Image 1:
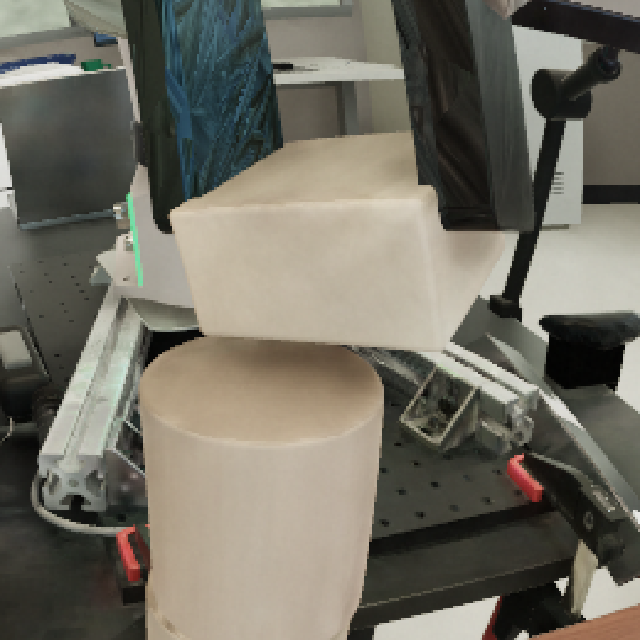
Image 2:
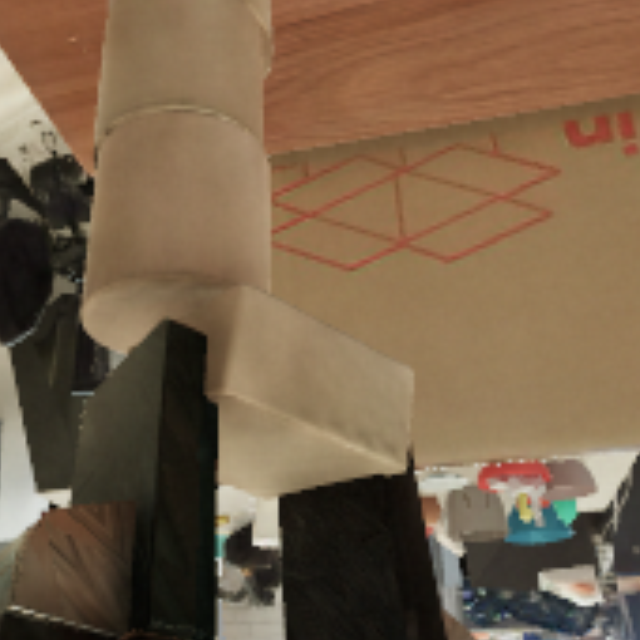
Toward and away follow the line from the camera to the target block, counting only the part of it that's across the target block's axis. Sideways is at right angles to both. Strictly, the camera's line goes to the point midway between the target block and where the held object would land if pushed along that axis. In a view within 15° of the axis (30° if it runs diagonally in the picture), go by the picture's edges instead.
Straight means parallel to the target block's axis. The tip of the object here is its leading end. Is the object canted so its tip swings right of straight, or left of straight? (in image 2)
Right
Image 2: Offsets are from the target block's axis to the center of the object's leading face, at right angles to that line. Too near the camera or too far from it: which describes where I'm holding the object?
Too near the camera.
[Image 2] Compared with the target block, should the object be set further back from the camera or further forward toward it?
Further back
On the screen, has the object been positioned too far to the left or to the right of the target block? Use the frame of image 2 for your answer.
It has been positioned too far to the right.
